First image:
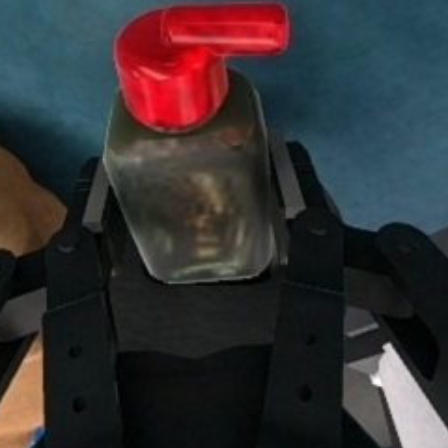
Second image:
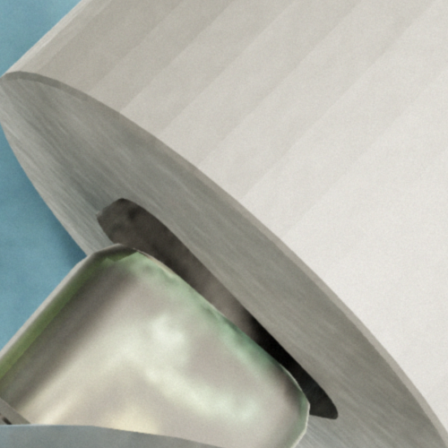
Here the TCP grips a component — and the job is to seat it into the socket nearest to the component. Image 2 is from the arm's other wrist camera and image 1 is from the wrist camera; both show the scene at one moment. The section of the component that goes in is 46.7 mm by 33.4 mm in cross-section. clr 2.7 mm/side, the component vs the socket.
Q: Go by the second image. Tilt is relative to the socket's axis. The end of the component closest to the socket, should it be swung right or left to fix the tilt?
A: It should be swung right.

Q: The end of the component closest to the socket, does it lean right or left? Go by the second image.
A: It leans left.

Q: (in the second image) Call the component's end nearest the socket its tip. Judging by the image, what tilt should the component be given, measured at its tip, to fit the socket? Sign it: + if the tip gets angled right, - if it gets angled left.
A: 5°

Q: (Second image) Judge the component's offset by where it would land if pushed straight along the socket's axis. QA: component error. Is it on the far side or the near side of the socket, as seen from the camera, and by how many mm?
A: Near side, 3.8 mm

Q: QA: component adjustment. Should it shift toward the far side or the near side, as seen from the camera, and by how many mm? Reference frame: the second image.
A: Far side, 3.8 mm
